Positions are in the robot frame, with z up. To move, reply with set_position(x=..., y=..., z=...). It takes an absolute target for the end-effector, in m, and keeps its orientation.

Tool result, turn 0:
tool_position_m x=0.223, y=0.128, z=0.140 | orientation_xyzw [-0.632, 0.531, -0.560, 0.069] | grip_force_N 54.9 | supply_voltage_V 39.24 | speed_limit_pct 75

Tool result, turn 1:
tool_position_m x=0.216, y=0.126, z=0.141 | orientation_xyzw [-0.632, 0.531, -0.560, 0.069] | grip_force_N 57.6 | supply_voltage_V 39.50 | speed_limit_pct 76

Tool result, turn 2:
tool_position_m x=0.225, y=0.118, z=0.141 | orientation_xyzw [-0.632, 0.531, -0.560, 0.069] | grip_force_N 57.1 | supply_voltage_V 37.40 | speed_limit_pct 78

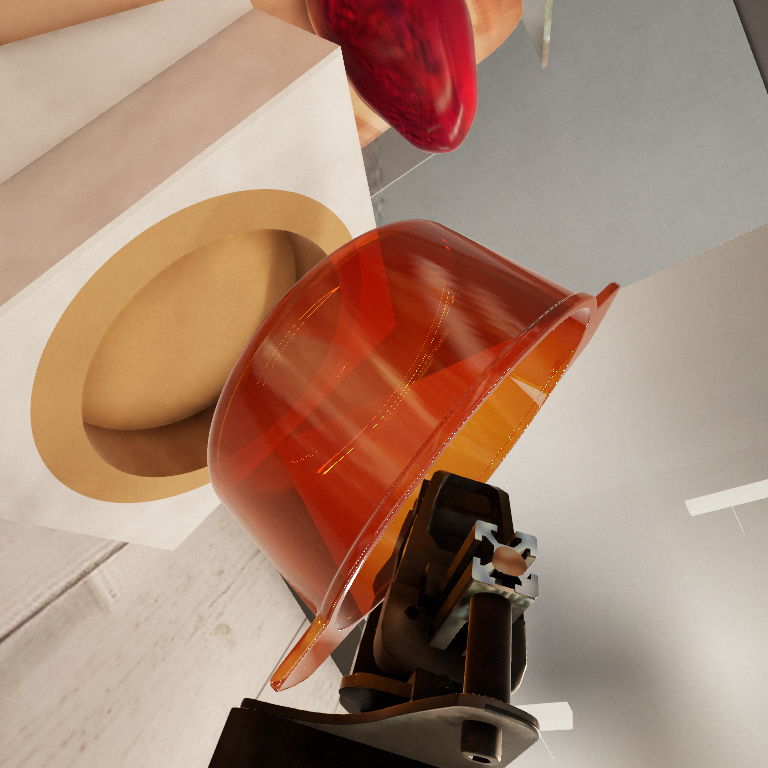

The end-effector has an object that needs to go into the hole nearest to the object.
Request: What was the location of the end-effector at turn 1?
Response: x=0.216, y=0.126, z=0.141
